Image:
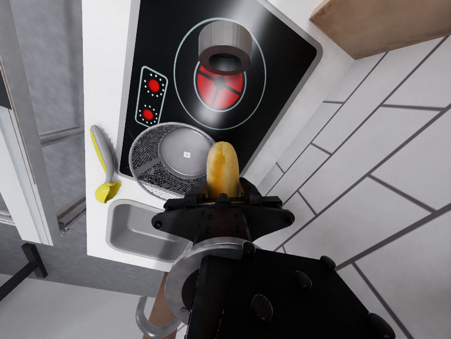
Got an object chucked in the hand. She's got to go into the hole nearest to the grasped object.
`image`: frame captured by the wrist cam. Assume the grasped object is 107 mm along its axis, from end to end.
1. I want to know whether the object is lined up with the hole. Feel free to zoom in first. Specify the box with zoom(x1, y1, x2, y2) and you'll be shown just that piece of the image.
zoom(140, 0, 380, 240)
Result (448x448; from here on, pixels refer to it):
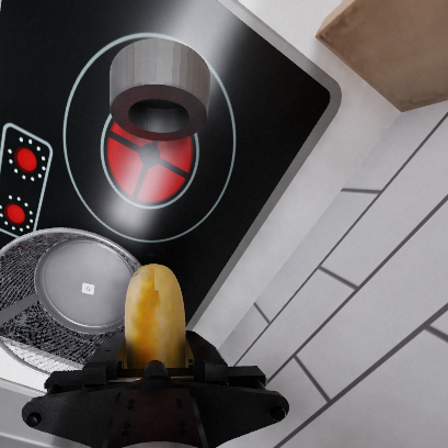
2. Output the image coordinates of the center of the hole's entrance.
(158, 118)
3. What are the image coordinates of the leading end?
(153, 263)
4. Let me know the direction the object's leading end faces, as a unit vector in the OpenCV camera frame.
[-0.03, -0.98, -0.21]
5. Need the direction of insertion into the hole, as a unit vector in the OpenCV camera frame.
[0.05, -0.98, -0.21]
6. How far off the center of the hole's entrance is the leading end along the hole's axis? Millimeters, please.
68.4 mm
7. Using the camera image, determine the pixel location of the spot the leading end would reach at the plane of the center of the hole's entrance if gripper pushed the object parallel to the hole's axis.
(158, 127)
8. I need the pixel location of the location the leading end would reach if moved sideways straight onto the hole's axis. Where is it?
(152, 263)
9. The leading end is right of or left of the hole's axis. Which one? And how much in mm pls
Right, 0.2 mm
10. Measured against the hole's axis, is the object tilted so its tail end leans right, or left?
Right
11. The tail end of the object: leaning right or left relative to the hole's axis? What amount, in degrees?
Right, 4°
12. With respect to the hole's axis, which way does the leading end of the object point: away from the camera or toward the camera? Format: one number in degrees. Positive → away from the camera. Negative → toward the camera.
0
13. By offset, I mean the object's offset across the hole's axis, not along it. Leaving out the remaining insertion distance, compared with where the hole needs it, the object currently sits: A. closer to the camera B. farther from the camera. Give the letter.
B
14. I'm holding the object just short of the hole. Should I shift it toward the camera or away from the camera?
I should shift it toward the camera.
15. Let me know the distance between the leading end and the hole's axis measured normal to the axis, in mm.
7.9 mm
